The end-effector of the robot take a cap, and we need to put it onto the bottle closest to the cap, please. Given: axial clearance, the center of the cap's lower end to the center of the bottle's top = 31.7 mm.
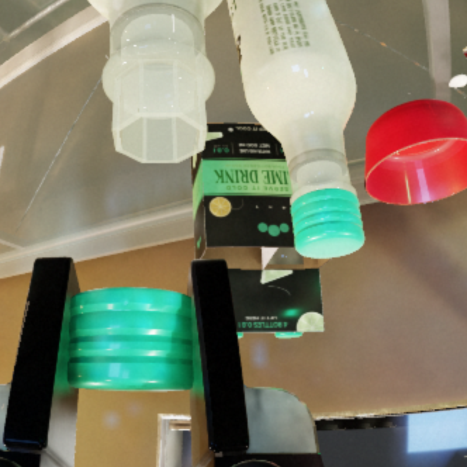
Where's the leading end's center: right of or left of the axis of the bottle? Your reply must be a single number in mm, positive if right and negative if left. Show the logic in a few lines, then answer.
Leading end at (132, 301), bottle at (159, 139)
Gap along the axis ≈ 31.7 mm
Pushed straight on, it lands at (135, 162)
Its miss has a component of 24.3 px left
Scale that way ≈ 4.64 px/mm
Offset = 24.3 / 4.64 = 5.2 mm
=> -5.2
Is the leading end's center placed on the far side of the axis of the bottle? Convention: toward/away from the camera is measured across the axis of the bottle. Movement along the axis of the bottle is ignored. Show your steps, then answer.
Leading end at (132, 301), bottle at (159, 139)
Gap along the axis ≈ 31.7 mm
Pushed straight on, it lands at (135, 162)
Its miss has a component of 22.8 px away from the camera
Scale that way ≈ 2.45 px/mm
Offset = 22.8 / 2.45 = 9.3 mm
=> Yes
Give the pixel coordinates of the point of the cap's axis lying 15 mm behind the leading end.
(131, 376)
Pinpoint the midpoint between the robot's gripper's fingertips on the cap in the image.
(132, 286)
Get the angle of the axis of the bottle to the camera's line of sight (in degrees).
56 deg
